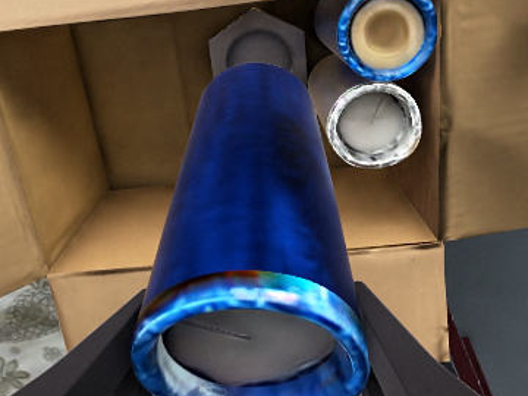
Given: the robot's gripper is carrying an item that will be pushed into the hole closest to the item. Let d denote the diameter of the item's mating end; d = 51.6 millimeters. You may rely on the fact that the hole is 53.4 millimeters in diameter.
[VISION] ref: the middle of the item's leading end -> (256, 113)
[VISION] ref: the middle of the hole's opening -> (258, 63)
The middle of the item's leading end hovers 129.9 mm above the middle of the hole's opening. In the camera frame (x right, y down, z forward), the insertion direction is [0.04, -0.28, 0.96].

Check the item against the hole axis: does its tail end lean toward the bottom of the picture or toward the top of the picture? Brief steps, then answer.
Leading end at (256, 113)
50 mm back along its center line: (254, 188)
If it were straight, that would be at (254, 159)
The difference has a component of 30.3 px toward the bottom of the picture
At about 2.74 px/mm, that's 30.3 / 2.74 = 11.1 mm
Its tail end leans asin(11.1 / 50) = 13° that way, so its leading end points toward the top of the picture
Answer: down
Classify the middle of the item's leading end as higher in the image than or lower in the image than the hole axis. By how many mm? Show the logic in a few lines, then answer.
Leading end at (256, 113), hole at (258, 63)
Gap along the axis ≈ 129.9 mm
Pushed straight in, it lands at (258, 62)
Its miss has a component of 1.1 px toward the top of the picture
Scale that way ≈ 1.3 px/mm
Offset = 1.1 / 1.3 = 0.8 mm
Answer: higher, 0.8 mm
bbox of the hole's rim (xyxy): [223, 28, 293, 97]
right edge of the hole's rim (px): (293, 64)
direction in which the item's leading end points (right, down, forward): [0.03, -0.49, 0.87]
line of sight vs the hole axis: 10 deg
